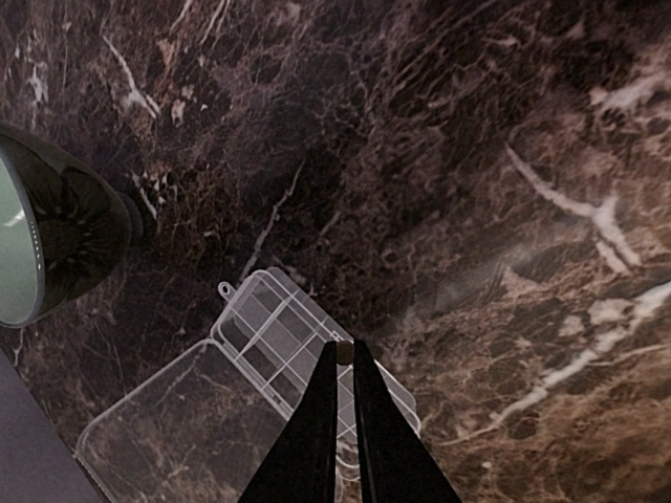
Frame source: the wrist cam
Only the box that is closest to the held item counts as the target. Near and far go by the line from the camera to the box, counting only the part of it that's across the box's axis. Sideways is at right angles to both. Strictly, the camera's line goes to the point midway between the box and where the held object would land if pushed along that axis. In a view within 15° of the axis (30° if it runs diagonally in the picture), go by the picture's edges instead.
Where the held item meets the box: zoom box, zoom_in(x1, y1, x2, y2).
zoom_in(210, 180, 460, 430)
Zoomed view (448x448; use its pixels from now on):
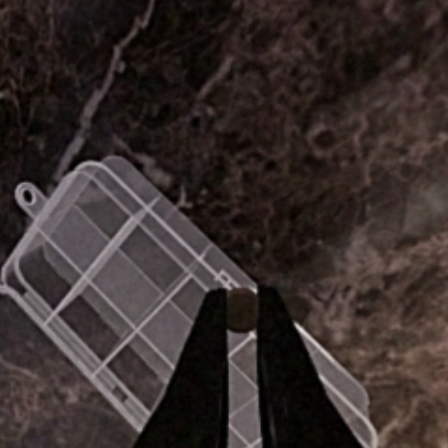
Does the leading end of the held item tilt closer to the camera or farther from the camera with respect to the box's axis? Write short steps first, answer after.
Leading end at (240, 303)
10 mm back along its center line: (241, 328)
If it were straight, that would be at (231, 328)
The difference has a component of 4.3 px closer to the camera
At about 3.27 px/mm, that's 4.3 / 3.27 = 1.3 mm
Its rear end leans asin(1.3 / 10) = 7° that way, so its leading end points farther from the camera
So: farther
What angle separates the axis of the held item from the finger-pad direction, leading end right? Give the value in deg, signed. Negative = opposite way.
0
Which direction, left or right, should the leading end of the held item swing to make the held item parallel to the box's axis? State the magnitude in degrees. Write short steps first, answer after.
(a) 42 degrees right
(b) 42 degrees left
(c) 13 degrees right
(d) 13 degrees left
Leading end at (240, 303)
10 mm back along its center line: (241, 328)
If it were straight, that would be at (231, 328)
The difference has a component of 9.4 px right
At about 4.09 px/mm, that's 9.4 / 4.09 = 2.3 mm
Its rear end leans asin(2.3 / 10) = 13° that way, so its leading end points left
So: c
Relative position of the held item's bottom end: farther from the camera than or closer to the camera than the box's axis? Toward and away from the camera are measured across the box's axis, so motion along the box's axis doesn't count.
closer
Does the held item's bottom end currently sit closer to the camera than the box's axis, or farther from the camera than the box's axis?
closer
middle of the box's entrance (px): (191, 332)
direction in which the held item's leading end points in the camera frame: [0.03, -0.14, 0.99]
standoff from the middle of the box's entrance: 3.3 mm
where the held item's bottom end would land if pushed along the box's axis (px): (243, 296)
